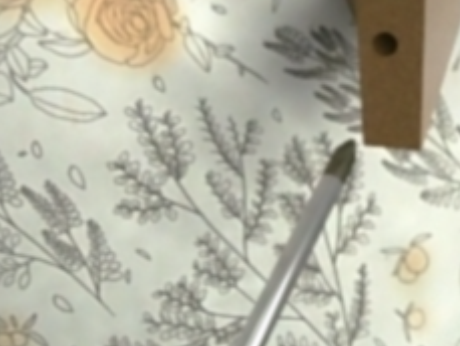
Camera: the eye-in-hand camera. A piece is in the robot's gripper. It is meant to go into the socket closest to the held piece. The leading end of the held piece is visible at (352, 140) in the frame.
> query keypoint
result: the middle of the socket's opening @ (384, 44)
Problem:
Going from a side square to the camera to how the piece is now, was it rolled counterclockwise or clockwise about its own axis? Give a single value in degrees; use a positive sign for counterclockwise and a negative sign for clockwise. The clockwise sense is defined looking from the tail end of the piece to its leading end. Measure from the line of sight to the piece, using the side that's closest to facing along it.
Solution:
+24
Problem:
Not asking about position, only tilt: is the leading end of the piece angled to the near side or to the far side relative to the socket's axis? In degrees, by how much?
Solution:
near side, 16 deg
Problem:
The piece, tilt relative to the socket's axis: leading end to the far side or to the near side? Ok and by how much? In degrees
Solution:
near side, 16 deg
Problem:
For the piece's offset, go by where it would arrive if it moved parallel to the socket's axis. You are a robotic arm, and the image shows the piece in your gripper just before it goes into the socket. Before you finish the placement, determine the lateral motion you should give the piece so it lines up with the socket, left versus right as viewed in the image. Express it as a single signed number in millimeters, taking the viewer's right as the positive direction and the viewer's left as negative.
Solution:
-2 mm
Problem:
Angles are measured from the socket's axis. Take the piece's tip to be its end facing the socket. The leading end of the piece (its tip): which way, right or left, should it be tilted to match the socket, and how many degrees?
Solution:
Left, 3°
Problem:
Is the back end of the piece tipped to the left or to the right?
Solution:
left
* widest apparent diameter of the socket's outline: 26 px
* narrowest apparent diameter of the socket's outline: 24 px
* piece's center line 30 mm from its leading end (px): (274, 295)
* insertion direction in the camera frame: [0.34, -0.72, 0.60]
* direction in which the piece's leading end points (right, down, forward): [0.43, -0.83, 0.37]
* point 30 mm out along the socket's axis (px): (343, 139)
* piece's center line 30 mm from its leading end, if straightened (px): (295, 275)
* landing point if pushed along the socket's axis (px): (391, 48)
